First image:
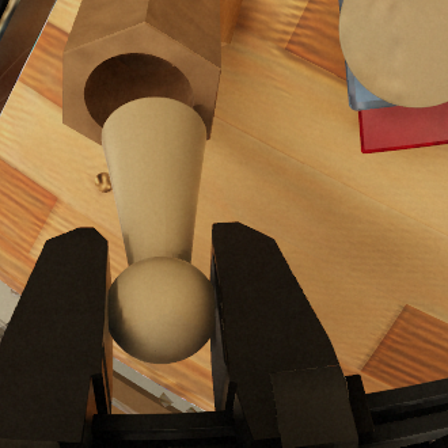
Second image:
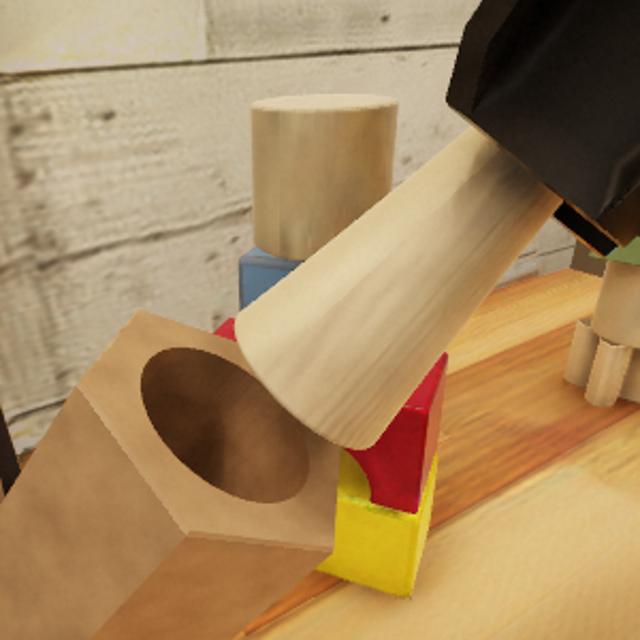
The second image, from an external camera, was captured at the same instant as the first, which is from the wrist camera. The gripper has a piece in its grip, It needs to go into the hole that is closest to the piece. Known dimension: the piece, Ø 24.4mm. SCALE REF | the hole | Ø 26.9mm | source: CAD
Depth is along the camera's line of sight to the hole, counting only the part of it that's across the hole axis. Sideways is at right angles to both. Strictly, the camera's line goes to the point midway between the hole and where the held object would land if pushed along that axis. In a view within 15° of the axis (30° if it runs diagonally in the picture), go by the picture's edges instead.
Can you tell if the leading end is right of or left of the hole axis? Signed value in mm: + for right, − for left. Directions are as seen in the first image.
4.9
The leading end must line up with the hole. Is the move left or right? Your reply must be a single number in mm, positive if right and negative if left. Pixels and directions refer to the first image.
-4.9
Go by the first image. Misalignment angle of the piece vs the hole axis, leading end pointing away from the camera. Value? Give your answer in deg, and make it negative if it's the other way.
-1
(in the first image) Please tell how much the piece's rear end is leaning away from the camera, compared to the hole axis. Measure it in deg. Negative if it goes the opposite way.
1
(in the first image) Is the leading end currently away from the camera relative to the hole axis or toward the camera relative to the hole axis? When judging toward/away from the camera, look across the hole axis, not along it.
Away
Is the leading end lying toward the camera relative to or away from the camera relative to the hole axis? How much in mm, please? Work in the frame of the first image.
Away, 2.7 mm
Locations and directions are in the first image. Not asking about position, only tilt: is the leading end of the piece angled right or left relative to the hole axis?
Left
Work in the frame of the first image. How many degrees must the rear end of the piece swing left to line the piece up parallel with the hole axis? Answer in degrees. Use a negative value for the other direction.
6
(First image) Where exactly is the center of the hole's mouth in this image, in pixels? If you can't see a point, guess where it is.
(138,99)
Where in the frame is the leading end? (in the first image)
(154,136)
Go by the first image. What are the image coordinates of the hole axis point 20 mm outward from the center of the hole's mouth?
(129,152)
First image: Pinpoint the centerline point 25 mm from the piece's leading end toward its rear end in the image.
(157,215)
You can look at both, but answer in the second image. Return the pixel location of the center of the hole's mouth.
(229,418)
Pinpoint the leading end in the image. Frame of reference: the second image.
(305,378)
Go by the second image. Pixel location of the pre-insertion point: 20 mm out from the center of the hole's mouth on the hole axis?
(319,312)
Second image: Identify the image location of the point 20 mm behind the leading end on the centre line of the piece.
(416,265)
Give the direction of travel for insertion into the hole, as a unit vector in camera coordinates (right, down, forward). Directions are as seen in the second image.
[-0.54, 0.68, 0.49]
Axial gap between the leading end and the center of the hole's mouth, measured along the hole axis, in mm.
10.3 mm
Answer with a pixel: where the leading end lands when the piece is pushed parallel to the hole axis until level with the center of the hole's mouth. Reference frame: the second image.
(261,426)
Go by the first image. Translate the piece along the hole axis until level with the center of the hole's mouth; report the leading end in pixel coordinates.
(157,110)
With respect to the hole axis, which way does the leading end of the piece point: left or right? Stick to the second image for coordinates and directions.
Left
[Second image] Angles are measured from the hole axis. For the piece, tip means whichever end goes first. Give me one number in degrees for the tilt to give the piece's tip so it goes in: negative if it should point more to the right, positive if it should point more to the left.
-3°
